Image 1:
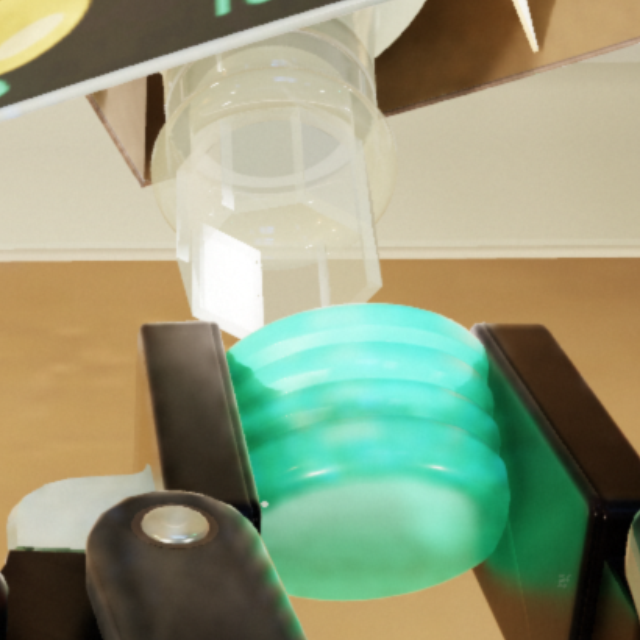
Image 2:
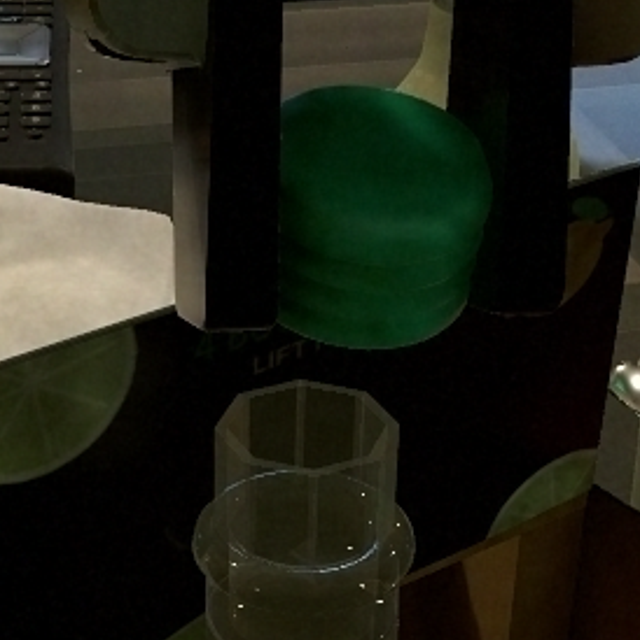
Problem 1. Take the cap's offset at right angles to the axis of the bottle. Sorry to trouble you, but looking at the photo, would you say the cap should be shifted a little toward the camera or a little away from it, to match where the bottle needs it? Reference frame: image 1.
away
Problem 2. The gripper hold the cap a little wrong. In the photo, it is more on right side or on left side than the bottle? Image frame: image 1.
Right side
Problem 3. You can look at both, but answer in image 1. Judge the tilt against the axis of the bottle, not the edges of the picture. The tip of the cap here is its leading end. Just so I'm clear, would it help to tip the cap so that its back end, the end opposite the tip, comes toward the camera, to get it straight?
Yes
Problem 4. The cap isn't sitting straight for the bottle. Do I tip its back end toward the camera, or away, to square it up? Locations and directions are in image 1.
Toward
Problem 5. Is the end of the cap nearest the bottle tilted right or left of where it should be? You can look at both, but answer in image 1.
left
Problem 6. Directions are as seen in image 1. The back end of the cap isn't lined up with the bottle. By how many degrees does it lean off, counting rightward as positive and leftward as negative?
+1.7°
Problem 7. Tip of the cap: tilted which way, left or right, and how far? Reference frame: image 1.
1.7° to the left
